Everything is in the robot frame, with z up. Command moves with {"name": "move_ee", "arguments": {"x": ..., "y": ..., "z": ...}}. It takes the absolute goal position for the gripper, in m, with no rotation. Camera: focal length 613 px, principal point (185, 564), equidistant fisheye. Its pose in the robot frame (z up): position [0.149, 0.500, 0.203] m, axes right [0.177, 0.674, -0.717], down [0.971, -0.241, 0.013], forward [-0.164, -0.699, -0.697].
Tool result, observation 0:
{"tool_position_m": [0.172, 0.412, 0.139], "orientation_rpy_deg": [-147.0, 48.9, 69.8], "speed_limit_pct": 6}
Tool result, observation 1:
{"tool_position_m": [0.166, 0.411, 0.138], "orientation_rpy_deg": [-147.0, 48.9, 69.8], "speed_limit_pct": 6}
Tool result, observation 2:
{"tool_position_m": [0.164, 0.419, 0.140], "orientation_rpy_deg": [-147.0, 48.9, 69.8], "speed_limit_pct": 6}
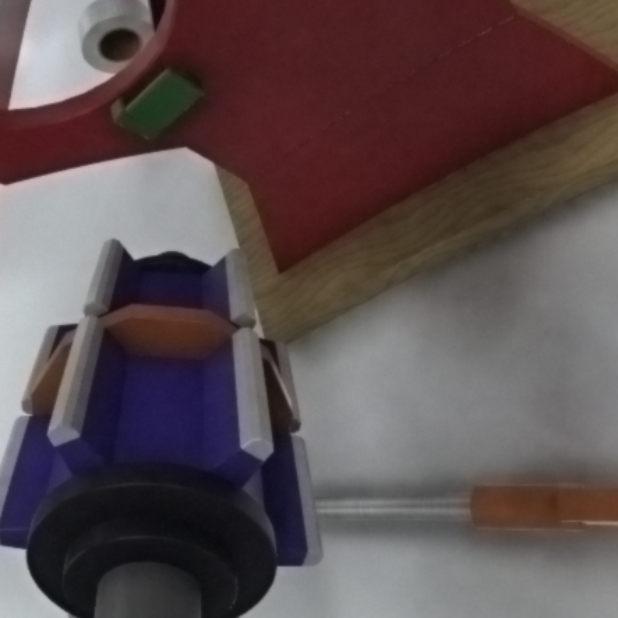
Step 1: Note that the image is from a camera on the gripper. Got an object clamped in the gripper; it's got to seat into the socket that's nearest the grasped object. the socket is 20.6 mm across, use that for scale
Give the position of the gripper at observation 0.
[0.172, 0.412, 0.139]

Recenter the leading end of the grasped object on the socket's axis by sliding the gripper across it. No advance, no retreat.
{"name": "move_ee", "arguments": {"x": 0.164, "y": 0.419, "z": 0.139}}

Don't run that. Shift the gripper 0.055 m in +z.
{"name": "move_ee", "arguments": {"x": 0.164, "y": 0.419, "z": 0.195}}
